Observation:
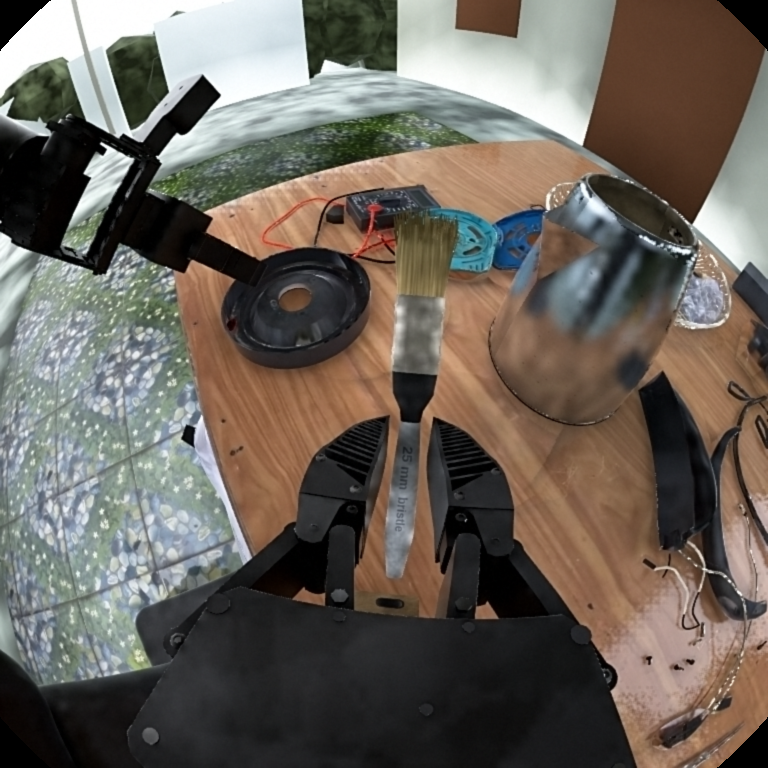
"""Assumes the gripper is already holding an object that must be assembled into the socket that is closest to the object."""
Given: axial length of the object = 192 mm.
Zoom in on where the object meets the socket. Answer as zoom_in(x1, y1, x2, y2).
zoom_in(330, 500, 460, 630)
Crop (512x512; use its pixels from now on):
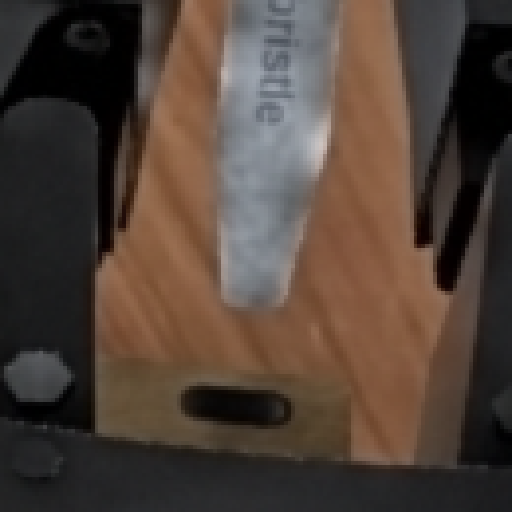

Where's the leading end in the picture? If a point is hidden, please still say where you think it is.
[252, 295]

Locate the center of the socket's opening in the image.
[236, 405]

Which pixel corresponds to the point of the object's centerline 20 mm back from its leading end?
[265, 192]

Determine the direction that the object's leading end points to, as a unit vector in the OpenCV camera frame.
[-0.07, 0.98, 0.19]

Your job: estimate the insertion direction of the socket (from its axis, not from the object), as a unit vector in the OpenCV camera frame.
[-0.09, 1.00, -0.01]

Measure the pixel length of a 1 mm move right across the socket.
6.7

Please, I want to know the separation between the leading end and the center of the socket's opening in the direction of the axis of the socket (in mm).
20 mm

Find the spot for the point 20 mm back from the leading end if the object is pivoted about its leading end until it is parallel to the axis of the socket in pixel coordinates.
[267, 177]

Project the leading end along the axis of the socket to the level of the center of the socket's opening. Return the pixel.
[238, 404]

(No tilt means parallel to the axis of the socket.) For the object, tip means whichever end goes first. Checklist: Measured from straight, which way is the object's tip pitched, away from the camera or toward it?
The tip is pitched 12° away from the camera.

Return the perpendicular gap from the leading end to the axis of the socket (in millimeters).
1 mm
